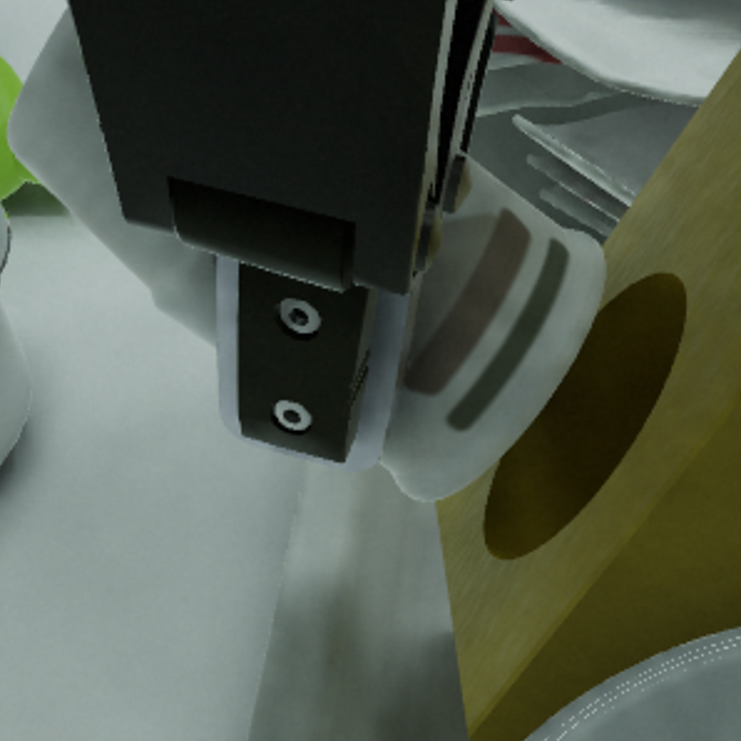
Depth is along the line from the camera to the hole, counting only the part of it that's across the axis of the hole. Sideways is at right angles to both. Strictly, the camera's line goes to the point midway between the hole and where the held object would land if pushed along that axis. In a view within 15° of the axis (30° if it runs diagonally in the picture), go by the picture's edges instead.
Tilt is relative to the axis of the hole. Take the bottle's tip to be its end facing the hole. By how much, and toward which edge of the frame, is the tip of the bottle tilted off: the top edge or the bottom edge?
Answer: 3.8° toward the bottom edge

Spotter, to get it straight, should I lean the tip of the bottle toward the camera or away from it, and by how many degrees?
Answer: Toward the camera, 3.4°

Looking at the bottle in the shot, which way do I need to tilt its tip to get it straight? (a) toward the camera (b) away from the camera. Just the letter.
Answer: a

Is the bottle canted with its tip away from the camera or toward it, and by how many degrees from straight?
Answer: Tip away from the camera, 3.4°

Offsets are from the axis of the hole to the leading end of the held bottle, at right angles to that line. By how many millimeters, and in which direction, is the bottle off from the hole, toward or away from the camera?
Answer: 5.7 mm away from the camera

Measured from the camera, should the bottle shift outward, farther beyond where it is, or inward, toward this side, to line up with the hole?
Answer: Inward

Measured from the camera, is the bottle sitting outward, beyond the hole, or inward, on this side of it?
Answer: Outward
